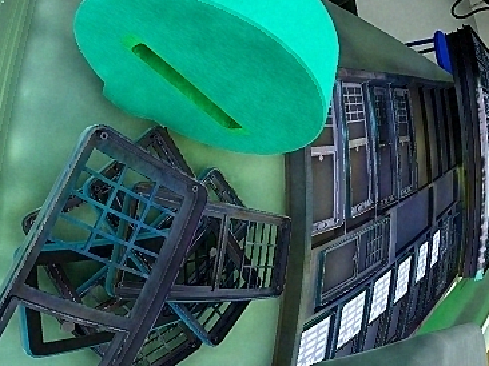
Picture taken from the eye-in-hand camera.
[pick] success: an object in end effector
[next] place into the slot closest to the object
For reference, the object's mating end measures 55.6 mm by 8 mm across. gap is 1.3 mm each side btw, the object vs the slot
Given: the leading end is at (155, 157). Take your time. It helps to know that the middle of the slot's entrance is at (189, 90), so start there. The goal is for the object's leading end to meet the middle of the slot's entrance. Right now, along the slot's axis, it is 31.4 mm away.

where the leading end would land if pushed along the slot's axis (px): (191, 85)
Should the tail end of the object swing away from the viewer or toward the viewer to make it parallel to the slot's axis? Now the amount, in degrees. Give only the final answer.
0.8 degrees away
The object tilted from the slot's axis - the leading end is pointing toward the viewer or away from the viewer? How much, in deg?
0.8 degrees away
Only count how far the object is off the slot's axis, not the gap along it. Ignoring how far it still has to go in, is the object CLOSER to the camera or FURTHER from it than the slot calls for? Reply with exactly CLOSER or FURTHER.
CLOSER
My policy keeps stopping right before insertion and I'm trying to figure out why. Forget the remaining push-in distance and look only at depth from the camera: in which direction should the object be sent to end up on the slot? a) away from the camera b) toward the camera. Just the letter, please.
a
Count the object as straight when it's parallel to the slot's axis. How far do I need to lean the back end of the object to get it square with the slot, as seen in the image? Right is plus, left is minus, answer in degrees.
-4.5°
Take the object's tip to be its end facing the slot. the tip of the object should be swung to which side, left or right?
right
